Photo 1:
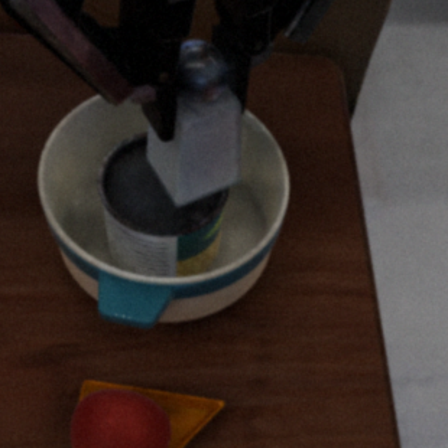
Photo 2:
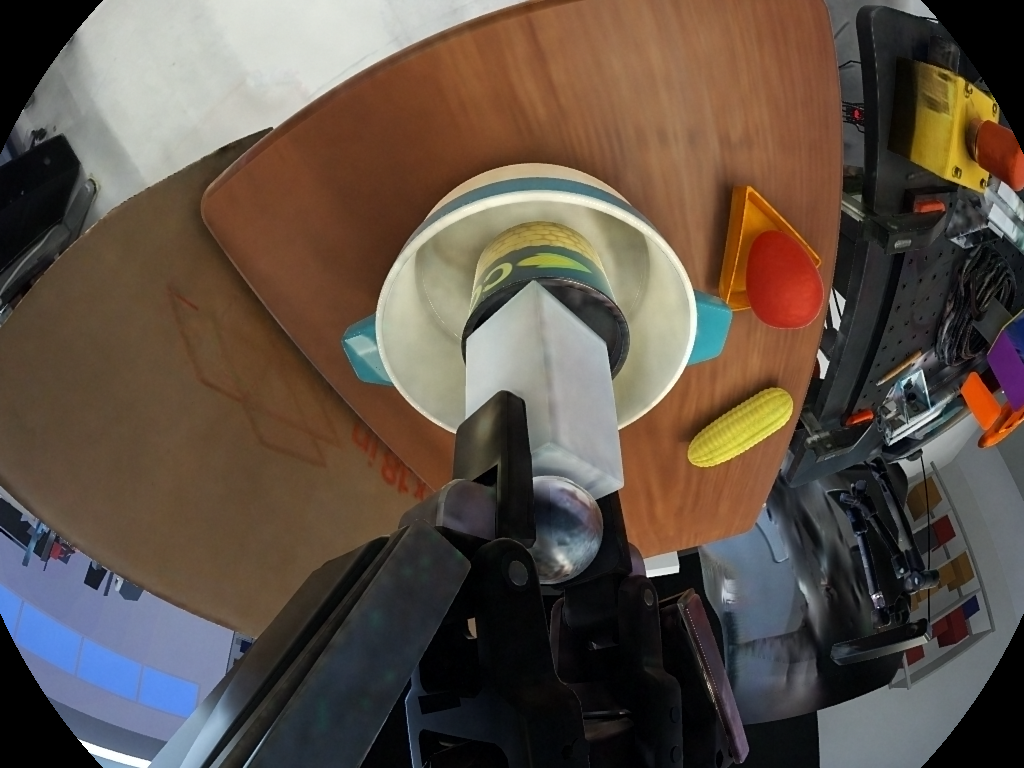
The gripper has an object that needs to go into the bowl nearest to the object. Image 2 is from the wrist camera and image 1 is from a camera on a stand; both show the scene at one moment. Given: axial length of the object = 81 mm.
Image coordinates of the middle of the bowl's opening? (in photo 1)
[168, 173]

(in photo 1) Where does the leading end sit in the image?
[194, 171]

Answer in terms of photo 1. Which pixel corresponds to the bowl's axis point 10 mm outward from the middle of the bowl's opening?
[168, 161]

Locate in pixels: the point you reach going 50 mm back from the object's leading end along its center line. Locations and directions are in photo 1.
[196, 102]

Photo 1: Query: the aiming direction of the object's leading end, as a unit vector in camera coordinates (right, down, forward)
[-0.17, 0.45, 0.87]

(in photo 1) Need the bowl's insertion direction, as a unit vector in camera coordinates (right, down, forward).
[-0.19, 0.45, 0.87]

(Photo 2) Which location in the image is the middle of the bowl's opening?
[538, 355]

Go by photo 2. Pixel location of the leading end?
[537, 339]

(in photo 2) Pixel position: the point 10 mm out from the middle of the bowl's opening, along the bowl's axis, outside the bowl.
[539, 373]

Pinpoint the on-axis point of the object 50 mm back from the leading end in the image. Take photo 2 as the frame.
[544, 465]

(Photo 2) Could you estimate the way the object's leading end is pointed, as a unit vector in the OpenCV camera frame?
[0.01, -0.72, 0.69]

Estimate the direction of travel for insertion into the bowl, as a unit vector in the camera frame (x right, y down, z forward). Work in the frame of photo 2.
[0.01, -0.71, 0.70]

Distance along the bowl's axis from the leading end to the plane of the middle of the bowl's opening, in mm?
6.9 mm

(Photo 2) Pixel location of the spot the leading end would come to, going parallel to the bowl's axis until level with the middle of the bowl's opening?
[536, 327]

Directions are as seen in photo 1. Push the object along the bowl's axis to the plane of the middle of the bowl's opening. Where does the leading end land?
[193, 179]

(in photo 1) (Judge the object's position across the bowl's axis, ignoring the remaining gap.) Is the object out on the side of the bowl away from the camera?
No

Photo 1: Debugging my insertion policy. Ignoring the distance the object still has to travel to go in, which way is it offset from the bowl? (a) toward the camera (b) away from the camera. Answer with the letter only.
a

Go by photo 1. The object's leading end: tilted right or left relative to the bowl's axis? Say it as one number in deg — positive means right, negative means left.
1

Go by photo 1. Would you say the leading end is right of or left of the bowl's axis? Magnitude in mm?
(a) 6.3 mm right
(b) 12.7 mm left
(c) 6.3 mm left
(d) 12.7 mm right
d

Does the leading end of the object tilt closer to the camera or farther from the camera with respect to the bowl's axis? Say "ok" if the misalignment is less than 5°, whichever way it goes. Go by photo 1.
ok
